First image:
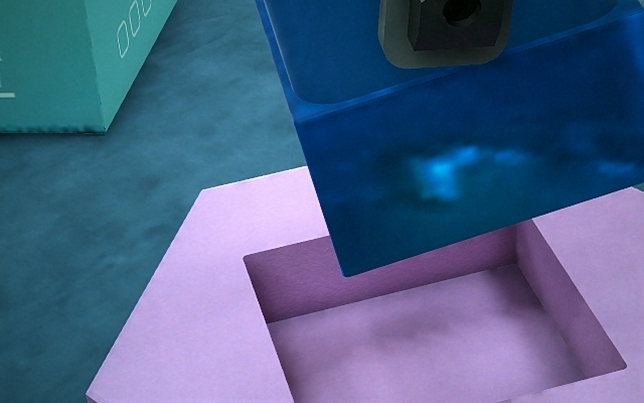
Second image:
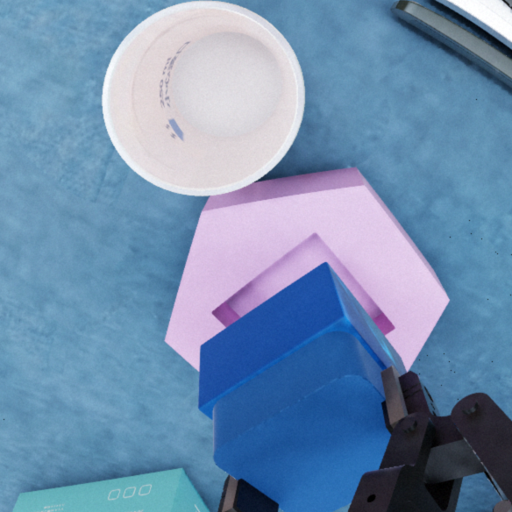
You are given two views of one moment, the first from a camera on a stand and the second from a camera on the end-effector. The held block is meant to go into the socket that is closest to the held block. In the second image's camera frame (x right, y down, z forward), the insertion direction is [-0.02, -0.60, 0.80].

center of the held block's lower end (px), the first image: (462, 133)
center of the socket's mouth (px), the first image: (422, 308)
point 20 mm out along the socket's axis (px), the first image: (416, 239)
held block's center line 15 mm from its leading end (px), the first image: (448, 75)
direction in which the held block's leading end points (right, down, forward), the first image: [0.24, 0.75, 0.61]
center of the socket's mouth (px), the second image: (304, 319)
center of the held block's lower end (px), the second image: (304, 352)
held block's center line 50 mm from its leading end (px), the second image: (322, 437)
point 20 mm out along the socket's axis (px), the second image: (305, 339)
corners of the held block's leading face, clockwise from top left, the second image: (198, 346), (326, 260), (402, 358), (288, 424)
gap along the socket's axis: 49.8 mm
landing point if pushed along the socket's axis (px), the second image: (303, 299)
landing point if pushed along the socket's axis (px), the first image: (473, 317)
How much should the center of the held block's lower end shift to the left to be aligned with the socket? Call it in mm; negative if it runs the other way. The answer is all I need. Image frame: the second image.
-0.3
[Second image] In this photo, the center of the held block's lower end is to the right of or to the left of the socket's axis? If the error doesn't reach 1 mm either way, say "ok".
ok
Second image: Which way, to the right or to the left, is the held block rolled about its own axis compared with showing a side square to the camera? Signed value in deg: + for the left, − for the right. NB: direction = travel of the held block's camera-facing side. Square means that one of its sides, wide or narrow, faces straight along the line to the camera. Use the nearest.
+25.7
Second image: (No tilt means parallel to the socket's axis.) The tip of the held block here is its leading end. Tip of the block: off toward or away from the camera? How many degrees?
Toward, 6.1°
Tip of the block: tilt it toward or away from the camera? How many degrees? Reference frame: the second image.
Away, 6.1°
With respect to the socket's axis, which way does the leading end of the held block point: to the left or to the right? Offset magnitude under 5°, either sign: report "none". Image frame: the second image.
left
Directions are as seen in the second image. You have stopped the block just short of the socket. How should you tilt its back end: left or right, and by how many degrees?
Left, 6.4°
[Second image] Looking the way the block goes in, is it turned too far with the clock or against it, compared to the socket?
With it
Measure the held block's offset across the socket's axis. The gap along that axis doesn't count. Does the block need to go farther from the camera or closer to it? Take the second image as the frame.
Farther from the camera, by 12.2 mm.
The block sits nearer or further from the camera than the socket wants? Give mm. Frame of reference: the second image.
Nearer, 12.2 mm.
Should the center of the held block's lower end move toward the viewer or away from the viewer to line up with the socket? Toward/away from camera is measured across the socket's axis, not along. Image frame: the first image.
away
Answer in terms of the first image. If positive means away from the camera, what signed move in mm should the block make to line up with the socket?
+4.3 mm
